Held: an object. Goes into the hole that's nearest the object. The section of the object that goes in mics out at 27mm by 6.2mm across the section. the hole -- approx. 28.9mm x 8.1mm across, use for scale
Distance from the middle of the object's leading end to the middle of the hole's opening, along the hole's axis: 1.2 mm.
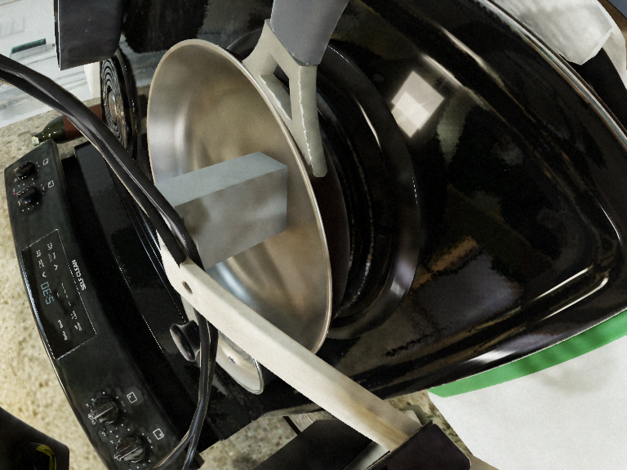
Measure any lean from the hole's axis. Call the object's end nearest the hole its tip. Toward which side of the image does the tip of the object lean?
Left

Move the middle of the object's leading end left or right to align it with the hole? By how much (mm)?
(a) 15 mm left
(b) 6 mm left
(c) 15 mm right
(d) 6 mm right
c

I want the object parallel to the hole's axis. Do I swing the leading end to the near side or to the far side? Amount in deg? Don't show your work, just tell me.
Far side, 7°

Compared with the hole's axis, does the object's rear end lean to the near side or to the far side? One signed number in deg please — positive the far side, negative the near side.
7
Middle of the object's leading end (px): [167, 260]
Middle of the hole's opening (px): [189, 240]
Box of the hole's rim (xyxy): [177, 213, 200, 265]
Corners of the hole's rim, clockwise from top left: [177, 219], [192, 213], [200, 259], [187, 265]
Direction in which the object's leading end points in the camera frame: [-0.79, -0.45, 0.41]
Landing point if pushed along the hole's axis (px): [166, 259]
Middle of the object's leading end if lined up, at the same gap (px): [190, 241]
